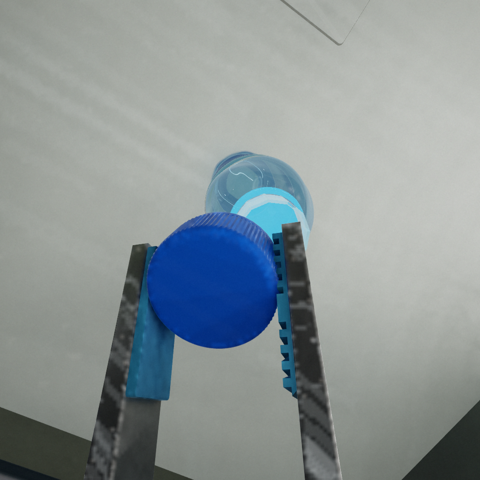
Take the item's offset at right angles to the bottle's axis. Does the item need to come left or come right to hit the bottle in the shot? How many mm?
Right, 22.7 mm

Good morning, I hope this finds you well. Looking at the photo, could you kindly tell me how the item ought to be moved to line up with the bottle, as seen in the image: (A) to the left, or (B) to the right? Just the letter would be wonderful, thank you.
B

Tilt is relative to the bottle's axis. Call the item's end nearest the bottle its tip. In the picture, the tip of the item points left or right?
right

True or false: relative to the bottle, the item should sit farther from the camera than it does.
True
